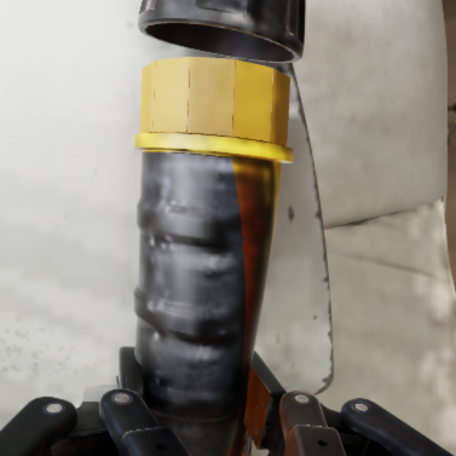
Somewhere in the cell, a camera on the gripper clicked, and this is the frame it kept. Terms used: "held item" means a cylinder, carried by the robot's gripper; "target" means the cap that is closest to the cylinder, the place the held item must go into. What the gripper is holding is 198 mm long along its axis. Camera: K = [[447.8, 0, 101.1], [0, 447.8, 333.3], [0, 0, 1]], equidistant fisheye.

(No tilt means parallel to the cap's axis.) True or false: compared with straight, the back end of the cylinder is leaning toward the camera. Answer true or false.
true
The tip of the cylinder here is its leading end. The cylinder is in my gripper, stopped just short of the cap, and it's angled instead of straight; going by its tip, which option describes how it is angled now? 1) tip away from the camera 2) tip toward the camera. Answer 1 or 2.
1
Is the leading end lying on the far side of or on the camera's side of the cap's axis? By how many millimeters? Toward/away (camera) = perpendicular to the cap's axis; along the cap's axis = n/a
Hard to tell from this view: somewhere between 7.0 mm to the camera's side and 2.0 mm to the far side. A closer look or another angle would help.
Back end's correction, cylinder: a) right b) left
b
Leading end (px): (216, 74)
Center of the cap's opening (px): (219, 42)
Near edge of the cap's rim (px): (221, 27)
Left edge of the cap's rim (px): (144, 31)
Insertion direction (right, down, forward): [0.12, -0.87, -0.48]
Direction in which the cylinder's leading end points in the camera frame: [0.03, -0.92, -0.38]
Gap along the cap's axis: 10.9 mm
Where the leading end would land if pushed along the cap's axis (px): (221, 41)
